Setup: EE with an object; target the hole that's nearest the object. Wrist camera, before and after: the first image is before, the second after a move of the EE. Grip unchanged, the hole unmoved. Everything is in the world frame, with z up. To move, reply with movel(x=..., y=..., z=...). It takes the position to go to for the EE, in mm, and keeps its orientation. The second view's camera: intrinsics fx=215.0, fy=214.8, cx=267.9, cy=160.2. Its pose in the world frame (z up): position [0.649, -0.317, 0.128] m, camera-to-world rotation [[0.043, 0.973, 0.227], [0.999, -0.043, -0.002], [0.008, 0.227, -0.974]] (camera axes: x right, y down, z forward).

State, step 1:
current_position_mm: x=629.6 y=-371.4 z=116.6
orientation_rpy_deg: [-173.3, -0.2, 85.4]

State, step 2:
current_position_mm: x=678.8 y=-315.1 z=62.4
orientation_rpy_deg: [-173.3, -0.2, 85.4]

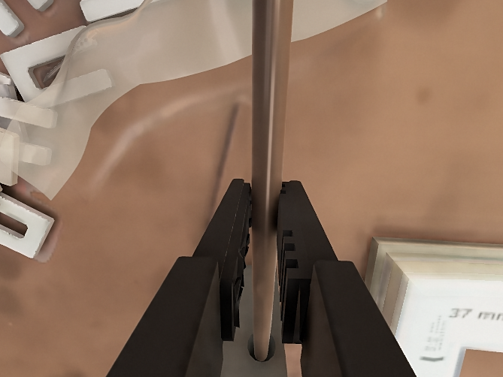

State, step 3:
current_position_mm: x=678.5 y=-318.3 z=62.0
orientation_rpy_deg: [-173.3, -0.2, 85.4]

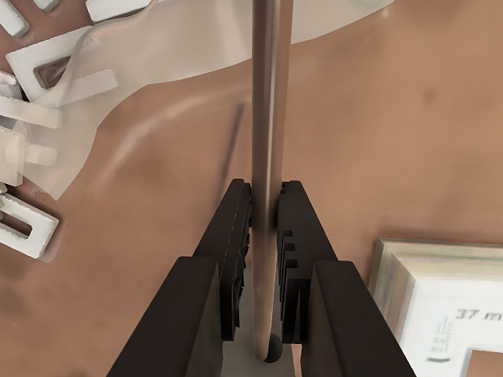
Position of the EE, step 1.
x=629.6 y=-371.4 z=116.6
